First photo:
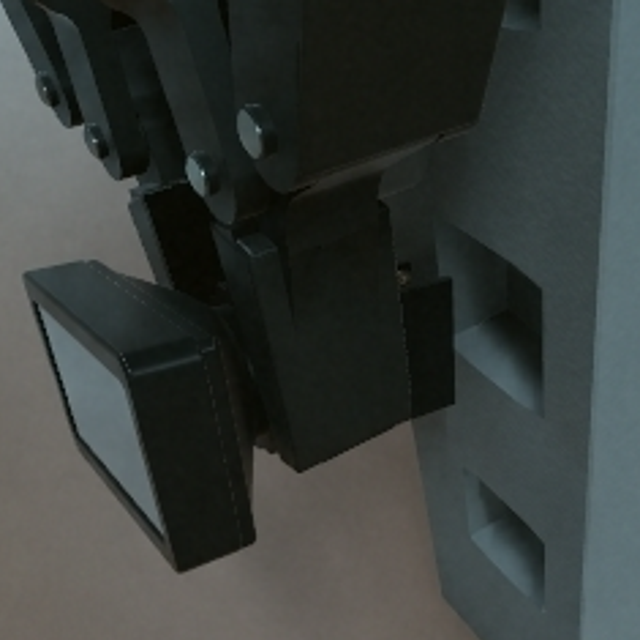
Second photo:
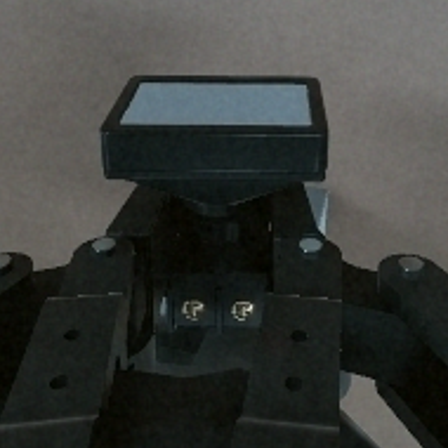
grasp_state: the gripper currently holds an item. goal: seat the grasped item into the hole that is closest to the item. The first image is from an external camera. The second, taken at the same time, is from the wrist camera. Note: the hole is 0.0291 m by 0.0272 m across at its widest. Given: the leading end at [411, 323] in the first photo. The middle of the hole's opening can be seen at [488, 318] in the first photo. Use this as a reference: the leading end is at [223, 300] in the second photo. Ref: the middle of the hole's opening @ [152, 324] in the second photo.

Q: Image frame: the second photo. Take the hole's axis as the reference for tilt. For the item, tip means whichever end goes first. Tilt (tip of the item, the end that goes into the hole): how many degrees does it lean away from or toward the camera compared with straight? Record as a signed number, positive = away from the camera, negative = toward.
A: 12°
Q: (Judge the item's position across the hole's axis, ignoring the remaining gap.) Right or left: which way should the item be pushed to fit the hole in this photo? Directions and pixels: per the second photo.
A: It should be pushed to the left.
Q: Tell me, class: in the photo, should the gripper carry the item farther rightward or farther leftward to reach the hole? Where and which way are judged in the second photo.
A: It should carry it farther leftward.
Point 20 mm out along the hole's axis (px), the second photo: [158, 250]
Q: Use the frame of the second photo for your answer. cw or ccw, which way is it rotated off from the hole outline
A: ccw
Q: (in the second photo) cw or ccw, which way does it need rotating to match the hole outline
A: cw
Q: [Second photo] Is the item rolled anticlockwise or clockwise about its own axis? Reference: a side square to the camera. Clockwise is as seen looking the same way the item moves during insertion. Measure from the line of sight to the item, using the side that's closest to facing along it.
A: Clockwise
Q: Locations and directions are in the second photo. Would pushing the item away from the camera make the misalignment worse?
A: Yes
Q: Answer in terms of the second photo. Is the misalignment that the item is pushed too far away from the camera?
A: Yes
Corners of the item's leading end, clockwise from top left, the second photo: [180, 270], [272, 271], [272, 336], [167, 334]
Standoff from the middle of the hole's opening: 5.7 mm
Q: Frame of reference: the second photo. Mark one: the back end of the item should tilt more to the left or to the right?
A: right
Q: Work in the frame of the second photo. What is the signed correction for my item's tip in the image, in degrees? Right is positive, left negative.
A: -6°
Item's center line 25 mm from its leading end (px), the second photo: [221, 220]
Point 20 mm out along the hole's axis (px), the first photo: [388, 370]
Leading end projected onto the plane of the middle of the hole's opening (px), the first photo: [436, 311]
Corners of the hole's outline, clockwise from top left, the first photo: [431, 209], [542, 283], [543, 423], [447, 344]
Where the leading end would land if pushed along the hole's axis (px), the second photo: [221, 321]
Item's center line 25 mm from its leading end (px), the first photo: [292, 358]
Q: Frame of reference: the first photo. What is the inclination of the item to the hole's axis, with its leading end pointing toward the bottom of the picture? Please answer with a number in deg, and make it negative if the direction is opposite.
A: 9
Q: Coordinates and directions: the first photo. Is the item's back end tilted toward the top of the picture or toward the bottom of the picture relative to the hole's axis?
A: Up
